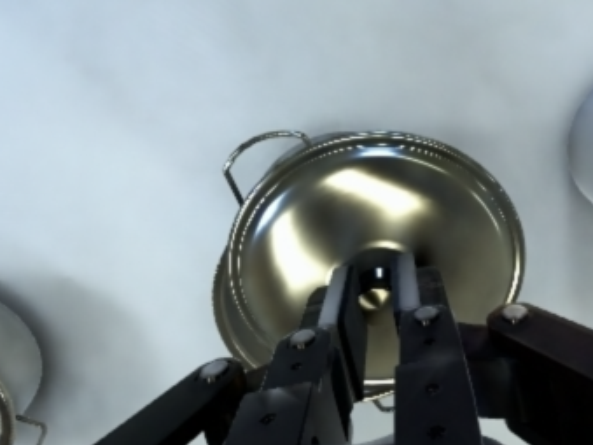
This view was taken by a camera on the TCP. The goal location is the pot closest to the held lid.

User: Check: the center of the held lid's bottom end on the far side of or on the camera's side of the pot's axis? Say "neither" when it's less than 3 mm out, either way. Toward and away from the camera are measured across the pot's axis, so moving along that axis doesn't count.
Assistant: Camera's side
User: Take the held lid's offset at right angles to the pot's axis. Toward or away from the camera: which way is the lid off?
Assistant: Toward the camera
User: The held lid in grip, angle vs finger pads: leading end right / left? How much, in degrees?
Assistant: 0.1° right
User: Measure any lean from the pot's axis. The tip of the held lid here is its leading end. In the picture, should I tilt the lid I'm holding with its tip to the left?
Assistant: Yes
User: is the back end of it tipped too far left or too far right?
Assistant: left
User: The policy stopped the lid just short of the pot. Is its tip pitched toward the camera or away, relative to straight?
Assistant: Its tip is pitched toward the camera.
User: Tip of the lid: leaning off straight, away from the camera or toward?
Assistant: Toward
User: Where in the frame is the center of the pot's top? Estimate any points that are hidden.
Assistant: [347, 301]
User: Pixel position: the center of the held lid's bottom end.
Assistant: [378, 271]
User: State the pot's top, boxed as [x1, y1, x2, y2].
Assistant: [211, 180, 475, 404]
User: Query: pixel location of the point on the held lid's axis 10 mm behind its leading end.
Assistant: [379, 290]
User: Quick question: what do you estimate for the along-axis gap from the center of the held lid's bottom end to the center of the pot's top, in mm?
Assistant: 14.0
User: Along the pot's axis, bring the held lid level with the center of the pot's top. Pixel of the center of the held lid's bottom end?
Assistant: [376, 248]
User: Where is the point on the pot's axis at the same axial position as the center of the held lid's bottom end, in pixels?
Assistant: [348, 326]
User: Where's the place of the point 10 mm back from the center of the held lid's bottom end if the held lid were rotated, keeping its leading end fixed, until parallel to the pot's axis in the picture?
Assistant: [380, 289]
